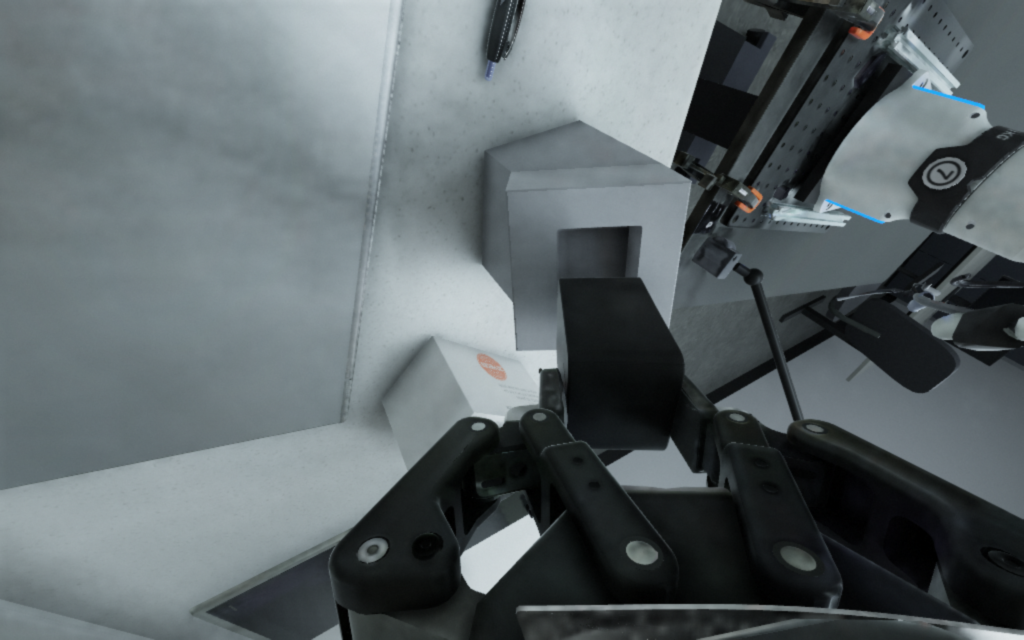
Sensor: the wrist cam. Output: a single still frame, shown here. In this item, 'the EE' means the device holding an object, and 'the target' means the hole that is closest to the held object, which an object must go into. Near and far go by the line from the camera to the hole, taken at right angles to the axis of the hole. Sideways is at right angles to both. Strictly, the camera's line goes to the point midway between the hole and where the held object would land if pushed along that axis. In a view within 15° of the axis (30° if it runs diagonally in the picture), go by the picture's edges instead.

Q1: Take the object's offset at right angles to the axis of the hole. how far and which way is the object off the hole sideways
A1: 7.4 mm left
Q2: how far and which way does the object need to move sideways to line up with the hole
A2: 7.4 mm right
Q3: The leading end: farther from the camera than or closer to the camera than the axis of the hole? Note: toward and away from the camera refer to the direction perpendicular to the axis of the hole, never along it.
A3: Farther
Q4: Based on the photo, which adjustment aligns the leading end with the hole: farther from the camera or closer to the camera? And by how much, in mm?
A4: Closer, 13.8 mm
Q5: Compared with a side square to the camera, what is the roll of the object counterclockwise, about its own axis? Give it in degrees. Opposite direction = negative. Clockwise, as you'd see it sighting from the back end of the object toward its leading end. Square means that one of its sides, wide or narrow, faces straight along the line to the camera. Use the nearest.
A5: -16.4
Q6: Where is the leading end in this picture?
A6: (594, 313)
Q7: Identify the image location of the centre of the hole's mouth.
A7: (597, 273)
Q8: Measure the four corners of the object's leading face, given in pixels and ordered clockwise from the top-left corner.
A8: (557, 278), (638, 277), (628, 346), (555, 346)
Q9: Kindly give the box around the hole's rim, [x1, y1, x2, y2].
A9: [557, 225, 642, 315]
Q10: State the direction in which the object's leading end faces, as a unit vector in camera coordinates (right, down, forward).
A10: [0.05, -0.50, 0.86]
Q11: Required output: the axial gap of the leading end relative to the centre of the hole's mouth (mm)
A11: 18.4 mm
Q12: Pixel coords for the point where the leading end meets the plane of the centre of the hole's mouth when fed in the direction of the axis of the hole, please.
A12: (590, 298)
